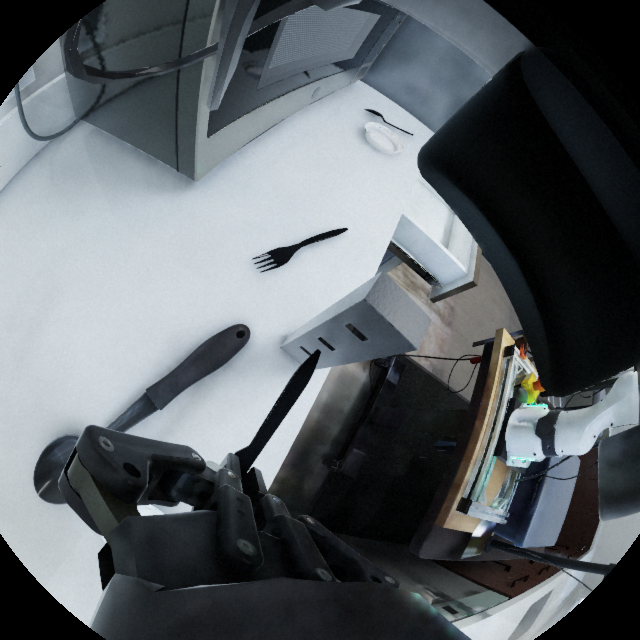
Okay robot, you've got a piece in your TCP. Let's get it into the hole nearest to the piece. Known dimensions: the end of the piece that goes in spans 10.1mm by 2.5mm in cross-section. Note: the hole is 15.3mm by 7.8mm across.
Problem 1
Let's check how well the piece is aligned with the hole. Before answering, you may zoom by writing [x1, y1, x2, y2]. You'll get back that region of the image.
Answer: [280, 290, 380, 390]
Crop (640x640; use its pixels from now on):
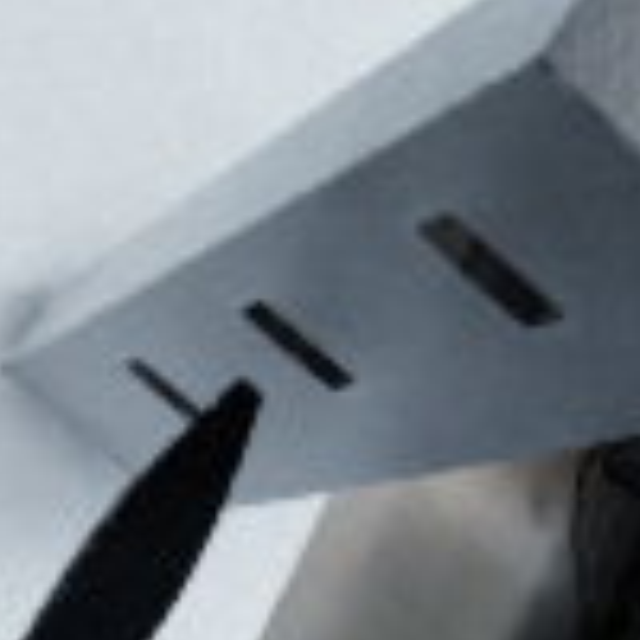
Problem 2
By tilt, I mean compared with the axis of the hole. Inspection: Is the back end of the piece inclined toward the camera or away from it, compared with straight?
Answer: The back end is inclined 12° toward the camera.
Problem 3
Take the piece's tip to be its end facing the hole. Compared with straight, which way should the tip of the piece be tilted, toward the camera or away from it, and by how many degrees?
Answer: Toward the camera, 12°
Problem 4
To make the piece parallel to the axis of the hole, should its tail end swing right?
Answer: no
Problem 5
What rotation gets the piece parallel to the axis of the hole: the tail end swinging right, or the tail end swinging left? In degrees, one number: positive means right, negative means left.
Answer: -3
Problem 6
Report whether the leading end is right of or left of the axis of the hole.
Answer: left
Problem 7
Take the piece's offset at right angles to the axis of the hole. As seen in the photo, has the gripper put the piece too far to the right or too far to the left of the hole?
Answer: It has put it too far to the left.
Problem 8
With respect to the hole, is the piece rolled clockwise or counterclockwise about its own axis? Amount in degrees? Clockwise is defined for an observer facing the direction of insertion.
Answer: Unclear from this view: probably between 40 degrees clockwise and 3 degrees clockwise. A closer look or another angle would help.
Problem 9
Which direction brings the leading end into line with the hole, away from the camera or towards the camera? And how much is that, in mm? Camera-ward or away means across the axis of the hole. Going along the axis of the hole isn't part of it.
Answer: towards, 7.1 mm
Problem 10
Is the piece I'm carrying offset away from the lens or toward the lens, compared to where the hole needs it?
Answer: It's offset away from the lens.
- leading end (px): (250, 387)
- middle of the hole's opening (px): (297, 346)
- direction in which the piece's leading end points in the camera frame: [0.46, -0.66, 0.59]
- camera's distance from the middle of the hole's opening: 20.0 cm
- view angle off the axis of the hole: 69 degrees
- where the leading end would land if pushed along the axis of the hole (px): (273, 355)
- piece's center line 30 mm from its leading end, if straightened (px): (106, 586)
